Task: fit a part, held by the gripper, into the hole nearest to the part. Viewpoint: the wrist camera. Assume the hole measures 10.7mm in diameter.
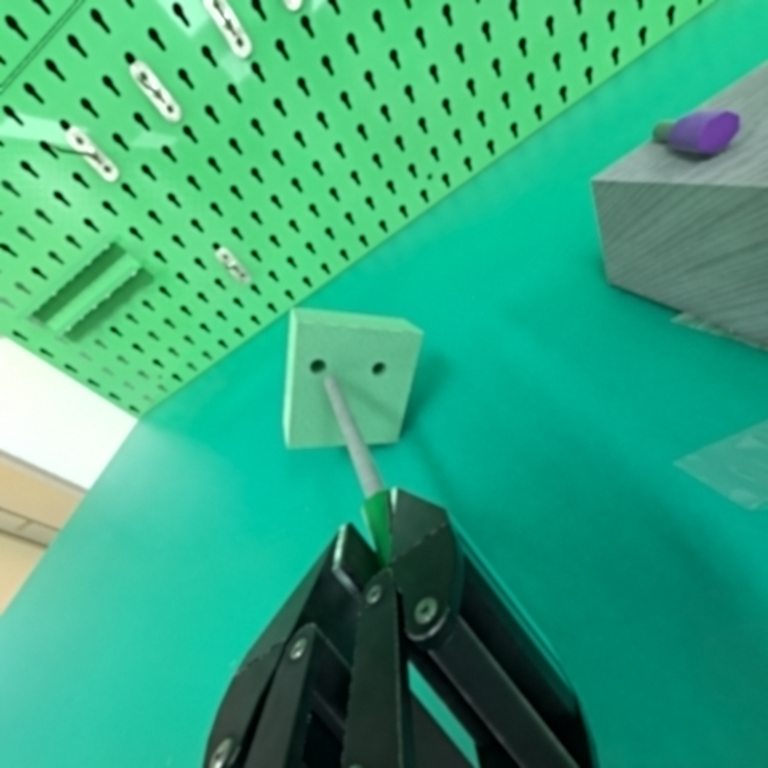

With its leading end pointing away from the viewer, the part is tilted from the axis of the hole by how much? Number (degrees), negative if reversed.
-6

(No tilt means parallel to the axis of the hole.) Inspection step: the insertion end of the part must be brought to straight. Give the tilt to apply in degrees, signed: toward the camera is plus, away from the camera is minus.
-6°

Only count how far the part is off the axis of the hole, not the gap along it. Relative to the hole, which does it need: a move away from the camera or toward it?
toward

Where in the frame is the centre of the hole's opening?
x=318, y=366

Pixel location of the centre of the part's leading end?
x=329, y=378

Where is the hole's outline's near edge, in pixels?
x=315, y=359

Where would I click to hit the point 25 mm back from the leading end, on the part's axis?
x=339, y=401

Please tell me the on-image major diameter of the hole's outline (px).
17

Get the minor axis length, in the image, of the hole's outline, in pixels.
15

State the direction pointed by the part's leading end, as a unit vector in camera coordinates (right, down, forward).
[-0.34, -0.52, 0.78]

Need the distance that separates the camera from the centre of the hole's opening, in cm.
20.6 cm

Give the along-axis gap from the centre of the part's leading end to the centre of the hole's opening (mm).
12

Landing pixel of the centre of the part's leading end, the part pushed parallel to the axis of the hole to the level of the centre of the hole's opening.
x=326, y=370

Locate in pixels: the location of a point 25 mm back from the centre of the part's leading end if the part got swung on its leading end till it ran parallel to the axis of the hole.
x=338, y=397
